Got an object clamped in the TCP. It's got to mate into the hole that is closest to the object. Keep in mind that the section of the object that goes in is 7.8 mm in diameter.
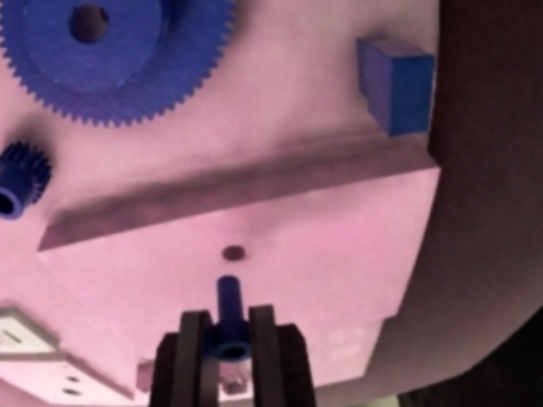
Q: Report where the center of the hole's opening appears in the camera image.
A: [234, 253]

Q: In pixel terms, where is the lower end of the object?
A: [228, 282]

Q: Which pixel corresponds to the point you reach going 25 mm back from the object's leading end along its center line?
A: [234, 347]

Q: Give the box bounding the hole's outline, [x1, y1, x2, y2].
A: [222, 246, 245, 261]

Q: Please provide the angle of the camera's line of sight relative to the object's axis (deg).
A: 48 deg

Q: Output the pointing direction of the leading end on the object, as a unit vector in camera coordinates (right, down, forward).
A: [-0.10, -0.62, 0.78]

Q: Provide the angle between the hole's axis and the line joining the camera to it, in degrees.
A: 50 deg

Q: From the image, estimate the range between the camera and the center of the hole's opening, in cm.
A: 11.5 cm

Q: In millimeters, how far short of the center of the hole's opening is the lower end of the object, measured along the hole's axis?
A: 12.2 mm

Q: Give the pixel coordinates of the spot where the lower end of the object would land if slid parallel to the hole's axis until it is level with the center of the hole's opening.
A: [226, 253]

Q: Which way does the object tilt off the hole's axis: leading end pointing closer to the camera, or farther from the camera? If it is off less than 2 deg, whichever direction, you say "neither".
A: farther

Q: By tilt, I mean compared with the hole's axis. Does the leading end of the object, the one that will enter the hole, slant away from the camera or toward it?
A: away

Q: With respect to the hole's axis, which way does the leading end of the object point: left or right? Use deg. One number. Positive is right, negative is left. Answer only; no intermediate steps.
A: -1

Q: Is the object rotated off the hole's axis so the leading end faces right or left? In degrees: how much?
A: left, 1 deg
